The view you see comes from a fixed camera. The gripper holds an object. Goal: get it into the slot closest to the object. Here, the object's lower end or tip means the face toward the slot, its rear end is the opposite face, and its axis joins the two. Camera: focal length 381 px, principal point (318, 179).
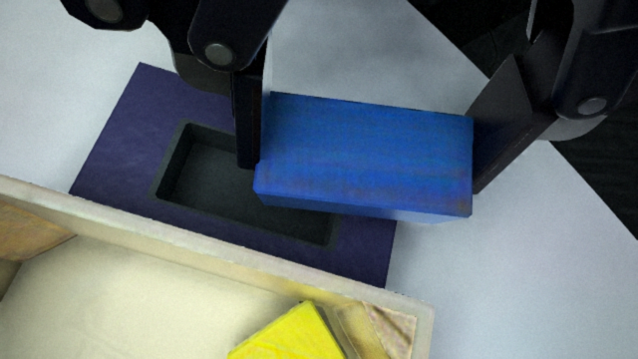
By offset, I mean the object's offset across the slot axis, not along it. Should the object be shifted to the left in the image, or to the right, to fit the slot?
It should be shifted to the left.
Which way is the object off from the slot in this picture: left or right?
right
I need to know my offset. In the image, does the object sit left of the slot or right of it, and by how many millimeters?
Right of it, 31.2 mm
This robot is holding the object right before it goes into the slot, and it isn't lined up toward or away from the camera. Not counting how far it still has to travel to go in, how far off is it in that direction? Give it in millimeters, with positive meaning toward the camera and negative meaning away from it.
-11.3 mm
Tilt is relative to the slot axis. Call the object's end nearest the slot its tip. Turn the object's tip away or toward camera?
toward
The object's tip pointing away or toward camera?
away
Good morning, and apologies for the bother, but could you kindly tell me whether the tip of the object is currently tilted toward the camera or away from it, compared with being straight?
Away
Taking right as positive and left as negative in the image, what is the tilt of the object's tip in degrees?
2°
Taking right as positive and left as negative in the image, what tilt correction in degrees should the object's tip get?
-2°
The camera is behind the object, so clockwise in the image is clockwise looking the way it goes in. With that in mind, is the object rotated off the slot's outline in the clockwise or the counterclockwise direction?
It's rotated off in the counterclockwise direction.
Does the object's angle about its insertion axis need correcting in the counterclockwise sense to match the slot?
No.
